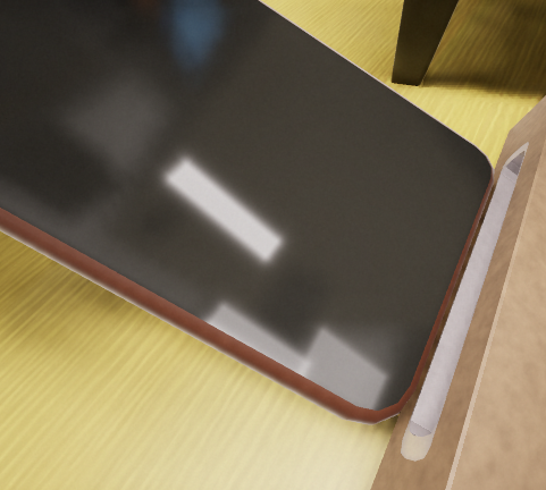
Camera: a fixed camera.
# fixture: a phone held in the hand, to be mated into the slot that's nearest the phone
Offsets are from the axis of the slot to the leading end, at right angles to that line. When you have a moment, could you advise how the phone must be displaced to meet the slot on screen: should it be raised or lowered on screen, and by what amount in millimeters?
Raised, 5 mm

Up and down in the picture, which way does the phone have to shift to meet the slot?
Up

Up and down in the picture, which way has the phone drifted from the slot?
Down

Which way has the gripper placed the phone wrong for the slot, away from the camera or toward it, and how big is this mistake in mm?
Away from the camera, 1 mm.

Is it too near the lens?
No

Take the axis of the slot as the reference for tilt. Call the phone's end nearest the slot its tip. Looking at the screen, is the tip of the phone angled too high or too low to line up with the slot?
Too high

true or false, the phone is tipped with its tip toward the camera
true

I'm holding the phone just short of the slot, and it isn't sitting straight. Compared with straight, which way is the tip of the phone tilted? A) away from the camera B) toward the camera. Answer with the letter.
B
